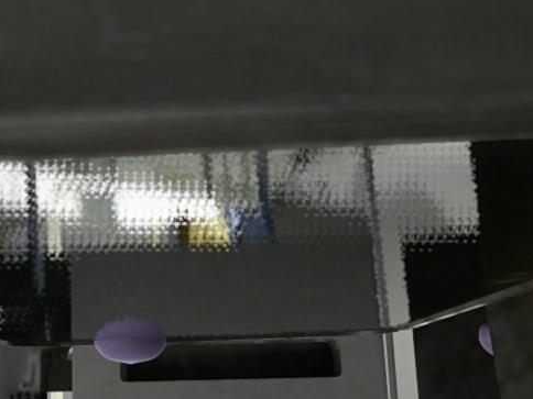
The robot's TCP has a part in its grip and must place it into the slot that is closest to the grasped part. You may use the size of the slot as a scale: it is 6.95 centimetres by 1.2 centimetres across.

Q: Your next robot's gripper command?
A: Move the part 5.9 mm right and 3.2 mm down in the image. Then push it straight in.
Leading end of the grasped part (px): (200,313)
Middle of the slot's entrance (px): (229,359)
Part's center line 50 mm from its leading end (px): (196,280)
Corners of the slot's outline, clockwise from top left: (119,343), (339,337), (342,376), (120,382)
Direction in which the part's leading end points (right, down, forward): [0.05, 0.27, 0.96]
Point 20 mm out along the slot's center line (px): (230,357)
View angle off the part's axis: 5°

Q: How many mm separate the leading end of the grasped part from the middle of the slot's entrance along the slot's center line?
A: Unclear when looking along the axis: about 123 to 155 mm. A side view would settle it.
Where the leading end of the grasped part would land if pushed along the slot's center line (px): (210,349)
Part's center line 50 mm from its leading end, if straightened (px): (190,280)
